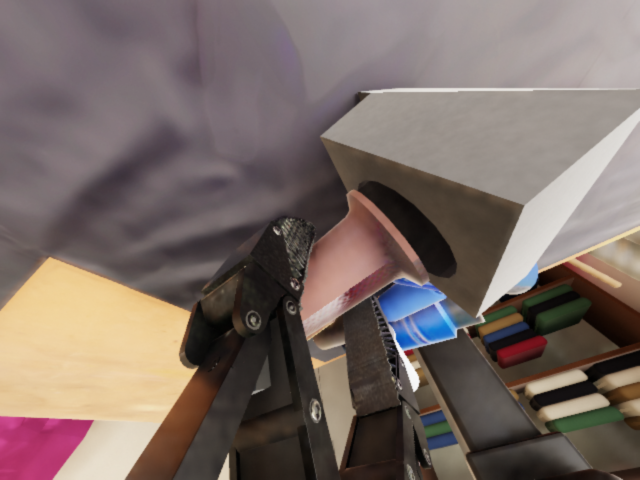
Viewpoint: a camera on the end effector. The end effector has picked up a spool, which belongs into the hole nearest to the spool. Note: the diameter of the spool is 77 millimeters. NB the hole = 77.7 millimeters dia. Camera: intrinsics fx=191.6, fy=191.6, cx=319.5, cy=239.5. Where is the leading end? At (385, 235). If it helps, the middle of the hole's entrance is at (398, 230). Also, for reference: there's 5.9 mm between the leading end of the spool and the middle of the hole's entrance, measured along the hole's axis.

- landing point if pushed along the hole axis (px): (392, 229)
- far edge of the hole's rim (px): (386, 239)

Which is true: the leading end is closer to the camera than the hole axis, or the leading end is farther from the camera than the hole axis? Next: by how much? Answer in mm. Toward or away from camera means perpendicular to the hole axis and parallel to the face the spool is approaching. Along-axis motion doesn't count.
8 mm farther

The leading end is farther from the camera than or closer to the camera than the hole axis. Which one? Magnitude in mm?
8 mm farther
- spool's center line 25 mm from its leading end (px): (356, 256)

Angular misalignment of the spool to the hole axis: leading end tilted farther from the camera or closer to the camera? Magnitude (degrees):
6 degrees closer

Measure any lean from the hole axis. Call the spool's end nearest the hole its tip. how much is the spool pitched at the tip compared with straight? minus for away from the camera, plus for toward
+6°
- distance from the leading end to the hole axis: 9 mm
